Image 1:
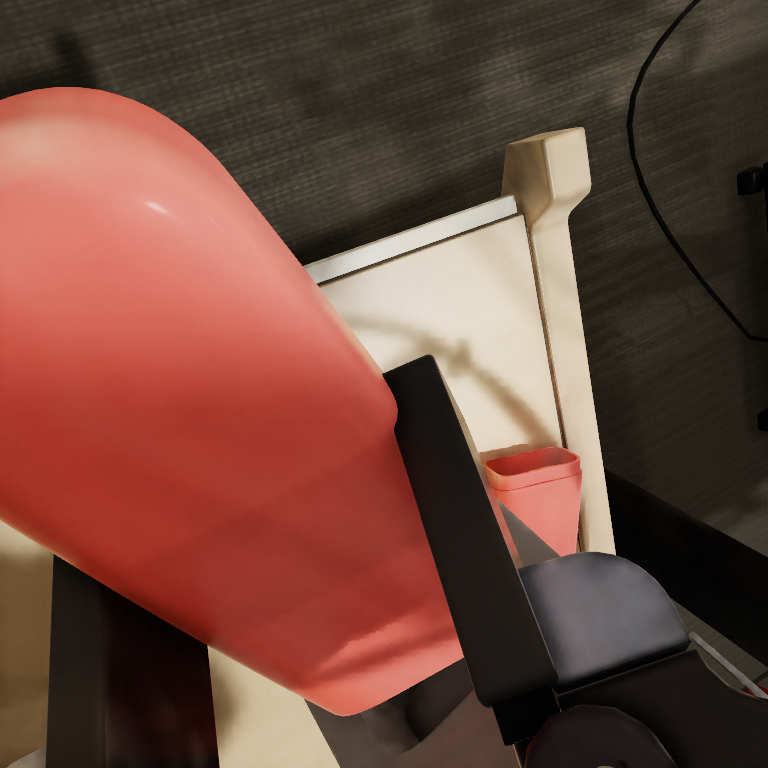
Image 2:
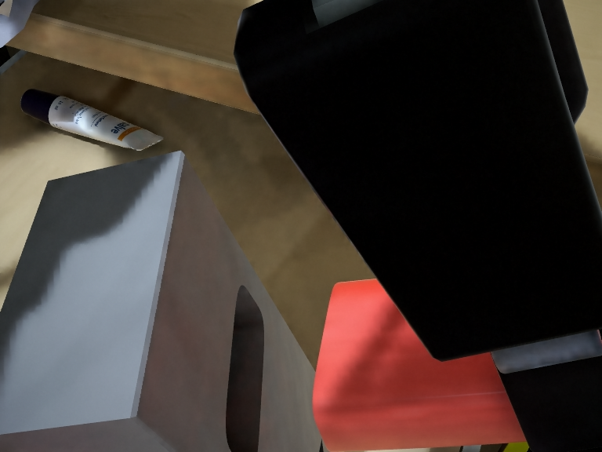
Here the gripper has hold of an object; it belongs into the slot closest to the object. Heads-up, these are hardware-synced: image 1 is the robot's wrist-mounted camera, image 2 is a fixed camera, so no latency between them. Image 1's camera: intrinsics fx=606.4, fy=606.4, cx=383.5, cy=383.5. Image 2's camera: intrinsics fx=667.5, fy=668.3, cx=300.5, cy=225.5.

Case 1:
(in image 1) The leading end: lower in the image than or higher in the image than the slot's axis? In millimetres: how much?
Lower, 1.9 mm
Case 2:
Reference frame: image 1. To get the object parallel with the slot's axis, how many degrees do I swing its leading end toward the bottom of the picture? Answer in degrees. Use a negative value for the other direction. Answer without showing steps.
-2
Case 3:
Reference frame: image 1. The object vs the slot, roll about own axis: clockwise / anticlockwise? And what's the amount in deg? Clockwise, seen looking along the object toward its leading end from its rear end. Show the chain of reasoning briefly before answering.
Across its leading end, its midline runs from [320, 681] to [514, 570]
Matched to the slot, that would run from [331, 707] to [498, 549]
So it's rolled about 14° clockwise
Answer: Clockwise, 14°
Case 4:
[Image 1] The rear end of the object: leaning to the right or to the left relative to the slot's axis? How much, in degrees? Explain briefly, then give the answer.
Leading end at [417, 626]
50 mm back along its center line: [292, 510]
If it were straight, that would be at [270, 526]
The difference has a component of 20.2 px to the right
At about 6.29 px/mm, that's 20.2 / 6.29 = 3.2 mm
Its rear end leans asin(3.2 / 50) = 4° that way, so its leading end points to the left
Answer: Right, 4°
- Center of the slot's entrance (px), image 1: [442, 649]
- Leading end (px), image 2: [332, 360]
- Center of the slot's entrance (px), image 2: [247, 372]
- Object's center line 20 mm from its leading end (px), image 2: [413, 354]
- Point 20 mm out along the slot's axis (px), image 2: [321, 362]
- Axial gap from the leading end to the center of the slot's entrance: 24.0 mm
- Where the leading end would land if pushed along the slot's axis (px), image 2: [240, 373]
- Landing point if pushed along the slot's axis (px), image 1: [460, 655]
